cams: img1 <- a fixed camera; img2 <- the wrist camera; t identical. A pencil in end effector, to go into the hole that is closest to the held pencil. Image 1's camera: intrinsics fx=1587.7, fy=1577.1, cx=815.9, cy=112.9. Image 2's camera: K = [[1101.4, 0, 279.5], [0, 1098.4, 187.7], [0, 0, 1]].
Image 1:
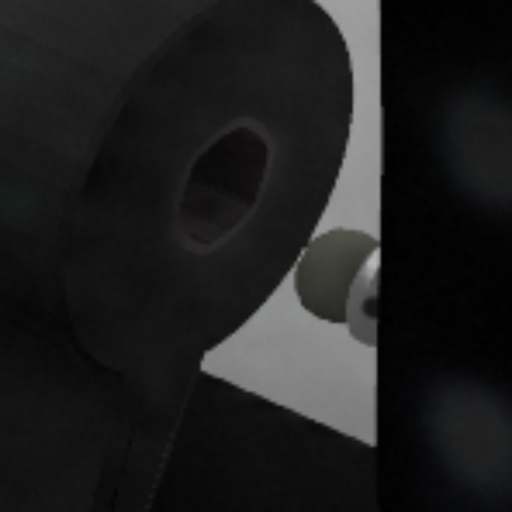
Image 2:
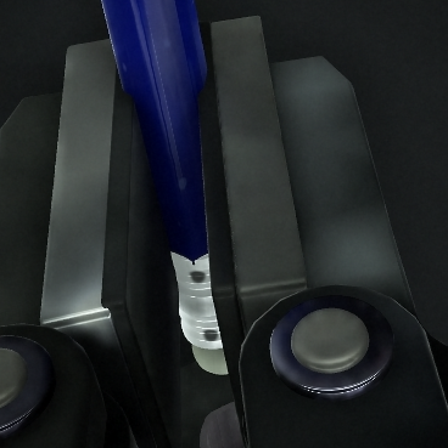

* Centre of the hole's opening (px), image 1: [224, 185]
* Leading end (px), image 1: [307, 262]
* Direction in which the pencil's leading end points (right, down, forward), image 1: [-0.92, -0.28, 0.28]
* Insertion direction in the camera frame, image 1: [-0.90, -0.36, 0.24]
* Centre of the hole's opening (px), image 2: [244, 430]
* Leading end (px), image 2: [226, 363]
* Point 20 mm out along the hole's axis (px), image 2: [213, 276]
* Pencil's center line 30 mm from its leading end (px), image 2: [174, 122]
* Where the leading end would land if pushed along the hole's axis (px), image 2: [236, 410]
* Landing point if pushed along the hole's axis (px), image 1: [226, 225]
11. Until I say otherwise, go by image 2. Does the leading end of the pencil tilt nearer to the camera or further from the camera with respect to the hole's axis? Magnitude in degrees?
Further, 5 degrees
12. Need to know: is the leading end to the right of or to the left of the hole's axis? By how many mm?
Left, 0.5 mm
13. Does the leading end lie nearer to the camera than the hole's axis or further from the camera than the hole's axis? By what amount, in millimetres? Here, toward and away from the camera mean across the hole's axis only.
Further, 3.3 mm
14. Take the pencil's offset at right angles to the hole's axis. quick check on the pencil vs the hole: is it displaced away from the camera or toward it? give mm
away from the camera, 3.3 mm
